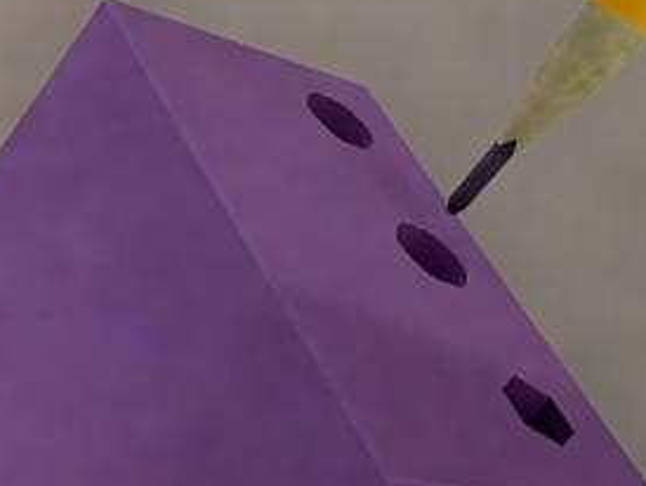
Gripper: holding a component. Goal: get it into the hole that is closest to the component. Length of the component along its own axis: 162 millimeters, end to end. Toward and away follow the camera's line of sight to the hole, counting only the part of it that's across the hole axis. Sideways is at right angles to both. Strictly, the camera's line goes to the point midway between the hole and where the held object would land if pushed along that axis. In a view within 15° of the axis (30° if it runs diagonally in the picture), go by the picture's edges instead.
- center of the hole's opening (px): (431, 254)
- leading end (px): (449, 212)
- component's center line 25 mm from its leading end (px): (613, 22)
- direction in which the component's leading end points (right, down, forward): [-0.56, 0.71, 0.43]
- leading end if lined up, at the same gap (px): (448, 235)
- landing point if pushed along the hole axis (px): (432, 231)
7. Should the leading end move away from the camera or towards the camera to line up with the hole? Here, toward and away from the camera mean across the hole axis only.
towards
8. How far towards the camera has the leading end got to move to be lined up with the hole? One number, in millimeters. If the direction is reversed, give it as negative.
5.0
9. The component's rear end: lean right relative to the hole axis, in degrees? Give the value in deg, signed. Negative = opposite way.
0
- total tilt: 0°
